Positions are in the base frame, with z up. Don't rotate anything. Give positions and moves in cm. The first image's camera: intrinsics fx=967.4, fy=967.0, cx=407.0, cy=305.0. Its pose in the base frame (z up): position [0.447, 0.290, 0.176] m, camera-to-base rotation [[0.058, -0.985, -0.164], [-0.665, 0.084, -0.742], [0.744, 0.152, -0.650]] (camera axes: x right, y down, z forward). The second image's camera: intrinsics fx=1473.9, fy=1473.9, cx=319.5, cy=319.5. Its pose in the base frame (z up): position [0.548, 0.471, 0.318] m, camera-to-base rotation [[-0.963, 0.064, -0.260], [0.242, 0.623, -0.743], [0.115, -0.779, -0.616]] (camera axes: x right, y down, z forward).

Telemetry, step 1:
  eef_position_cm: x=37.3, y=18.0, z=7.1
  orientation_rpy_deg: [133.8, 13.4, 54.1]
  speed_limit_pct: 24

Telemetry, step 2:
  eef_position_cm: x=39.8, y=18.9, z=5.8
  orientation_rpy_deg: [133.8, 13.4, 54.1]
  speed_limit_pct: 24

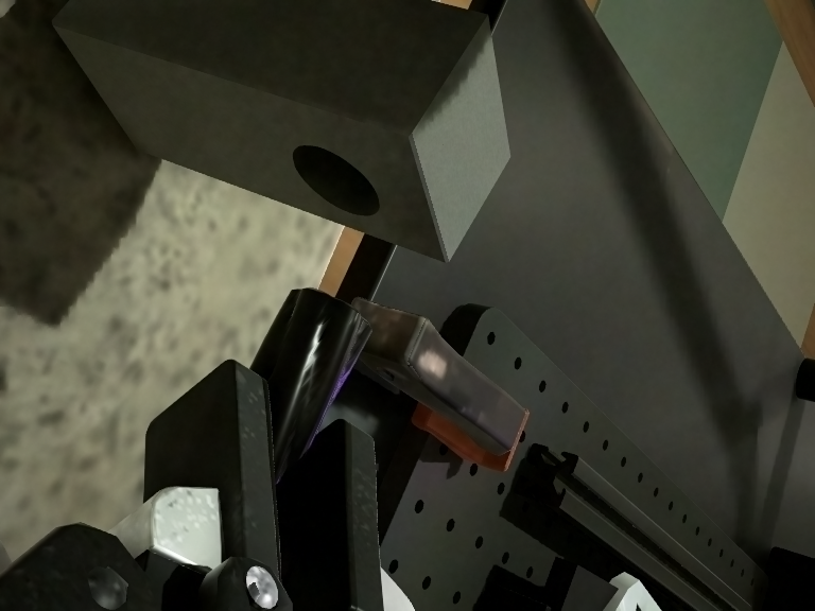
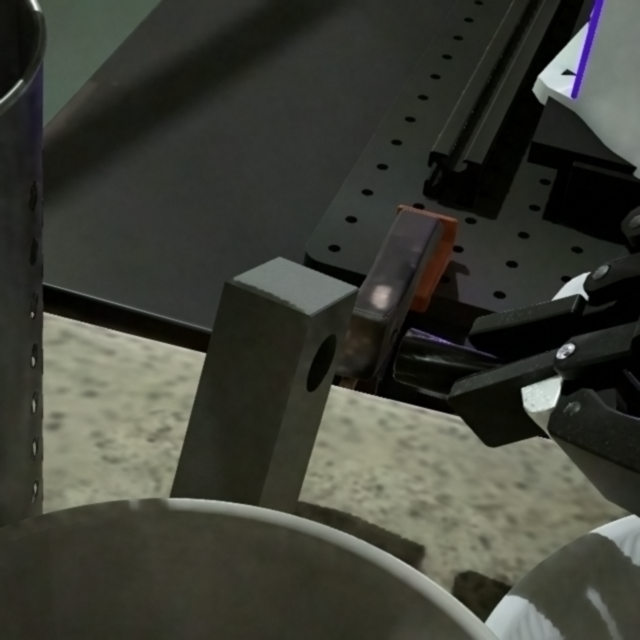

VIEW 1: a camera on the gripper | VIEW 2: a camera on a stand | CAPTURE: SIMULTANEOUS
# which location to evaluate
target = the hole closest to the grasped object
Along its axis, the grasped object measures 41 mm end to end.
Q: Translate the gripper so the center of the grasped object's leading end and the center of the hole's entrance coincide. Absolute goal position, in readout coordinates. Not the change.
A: x=41.9, y=18.4, z=5.2
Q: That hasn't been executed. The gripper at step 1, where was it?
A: x=37.3, y=18.0, z=7.1
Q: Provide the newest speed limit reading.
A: 24%
